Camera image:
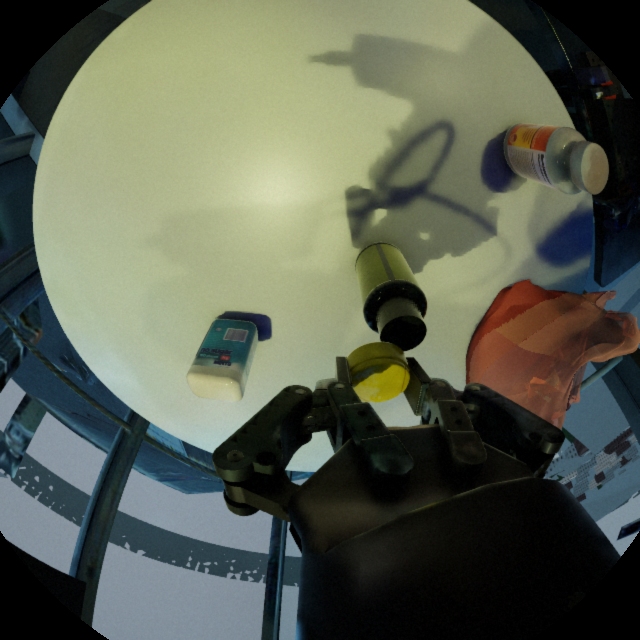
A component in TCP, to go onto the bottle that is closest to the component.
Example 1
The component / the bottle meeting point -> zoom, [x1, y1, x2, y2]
[280, 240, 490, 450]
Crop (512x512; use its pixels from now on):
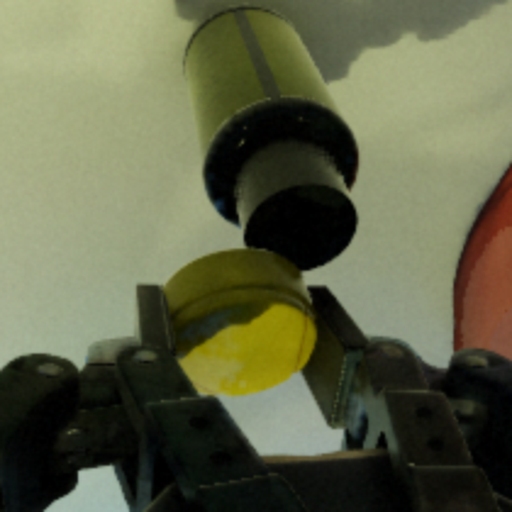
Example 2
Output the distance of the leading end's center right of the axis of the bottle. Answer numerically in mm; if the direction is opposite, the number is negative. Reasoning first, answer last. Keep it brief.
Leading end at [232, 302], bottle at [301, 230]
Gap along the axis ≈ 17.2 mm
Pushed straight on, it lands at [224, 257]
Its miss has a component of 81.0 px left
Scale that way ≈ 3.58 px/mm
Offset = 81.0 / 3.58 = 22.6 mm
=> -22.6
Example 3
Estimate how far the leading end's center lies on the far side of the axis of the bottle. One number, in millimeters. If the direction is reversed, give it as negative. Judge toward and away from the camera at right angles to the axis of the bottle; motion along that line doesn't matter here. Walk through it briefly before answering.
Leading end at [232, 302], bottle at [301, 230]
Gap along the axis ≈ 17.2 mm
Pushed straight on, it lands at [224, 257]
Its miss has a component of 7.9 px away from the camera
Scale that way ≈ 2.59 px/mm
Offset = 7.9 / 2.59 = 3.1 mm
=> 3.1
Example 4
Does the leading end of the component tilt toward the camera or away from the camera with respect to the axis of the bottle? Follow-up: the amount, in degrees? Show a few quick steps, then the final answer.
Leading end at [232, 302]
10 mm back along its center line: [237, 332]
If it were straight, that would be at [236, 332]
The difference has a component of 0.3 px away from the camera
At about 2.49 px/mm, that's 0.3 / 2.49 = 0.1 mm
Its rear end leans asin(0.1 / 10) = 1° that way, so its leading end points toward the camera
=> Toward, 1°
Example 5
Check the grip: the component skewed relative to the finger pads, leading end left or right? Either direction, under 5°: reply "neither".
neither
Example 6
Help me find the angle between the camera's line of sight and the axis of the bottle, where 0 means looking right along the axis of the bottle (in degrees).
44°
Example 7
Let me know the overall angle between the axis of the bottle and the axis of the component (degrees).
1°
